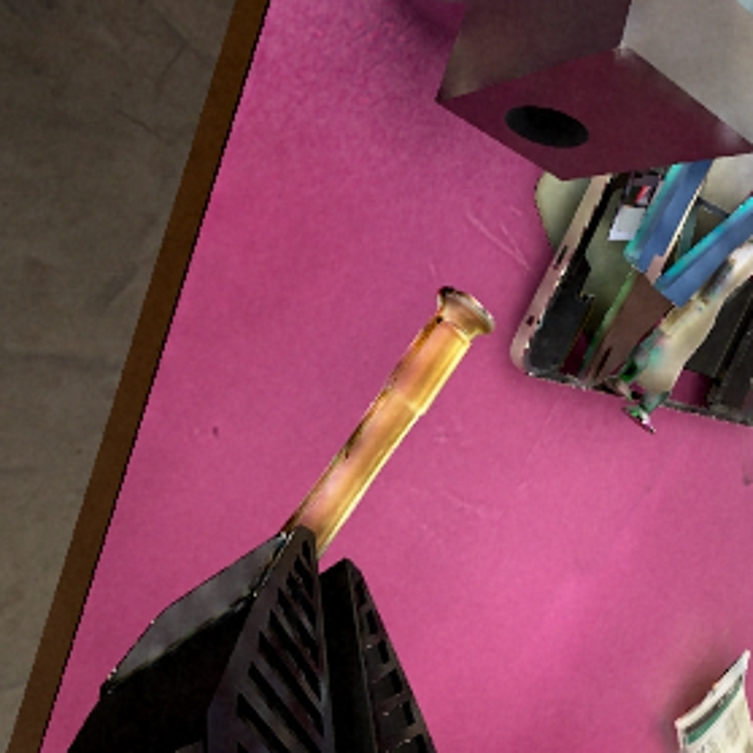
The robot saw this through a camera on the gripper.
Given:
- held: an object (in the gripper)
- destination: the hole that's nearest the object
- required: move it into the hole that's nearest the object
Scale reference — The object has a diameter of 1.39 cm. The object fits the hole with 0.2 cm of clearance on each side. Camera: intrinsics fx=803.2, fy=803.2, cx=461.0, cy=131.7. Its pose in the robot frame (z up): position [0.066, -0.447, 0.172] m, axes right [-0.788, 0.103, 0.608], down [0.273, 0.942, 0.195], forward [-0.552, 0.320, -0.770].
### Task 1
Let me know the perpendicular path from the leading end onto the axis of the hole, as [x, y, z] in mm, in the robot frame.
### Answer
[0.9, -5.7, 10.8]

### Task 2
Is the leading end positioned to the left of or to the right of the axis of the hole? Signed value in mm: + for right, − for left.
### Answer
-5.1

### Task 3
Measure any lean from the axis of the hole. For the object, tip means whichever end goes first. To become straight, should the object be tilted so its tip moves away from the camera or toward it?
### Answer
It should be tilted so its tip moves toward the camera.

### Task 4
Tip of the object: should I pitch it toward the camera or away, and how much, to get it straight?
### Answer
Toward, 6°

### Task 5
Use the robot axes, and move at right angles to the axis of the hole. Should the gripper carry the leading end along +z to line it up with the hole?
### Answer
Yes

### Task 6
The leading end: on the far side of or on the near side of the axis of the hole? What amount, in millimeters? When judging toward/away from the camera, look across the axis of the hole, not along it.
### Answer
Far side, 11.1 mm

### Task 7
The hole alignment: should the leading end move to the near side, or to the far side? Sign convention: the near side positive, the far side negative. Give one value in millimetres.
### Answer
11.1

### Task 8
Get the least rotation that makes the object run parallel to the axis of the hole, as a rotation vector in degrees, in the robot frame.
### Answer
[3, -10, 16]

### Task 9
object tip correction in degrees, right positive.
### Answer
-18

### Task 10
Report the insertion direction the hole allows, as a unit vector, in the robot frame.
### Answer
[-0.68, -0.67, -0.30]

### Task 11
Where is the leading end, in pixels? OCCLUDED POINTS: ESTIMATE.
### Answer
(470, 303)

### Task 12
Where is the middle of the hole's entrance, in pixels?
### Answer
(546, 127)

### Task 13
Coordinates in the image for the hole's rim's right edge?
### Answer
(589, 139)

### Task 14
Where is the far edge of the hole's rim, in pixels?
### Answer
(540, 144)

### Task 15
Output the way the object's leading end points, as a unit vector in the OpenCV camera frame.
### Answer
[0.56, -0.70, 0.43]

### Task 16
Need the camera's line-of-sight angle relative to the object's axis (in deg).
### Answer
74 degrees

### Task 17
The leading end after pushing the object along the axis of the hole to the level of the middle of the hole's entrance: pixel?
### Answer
(517, 141)
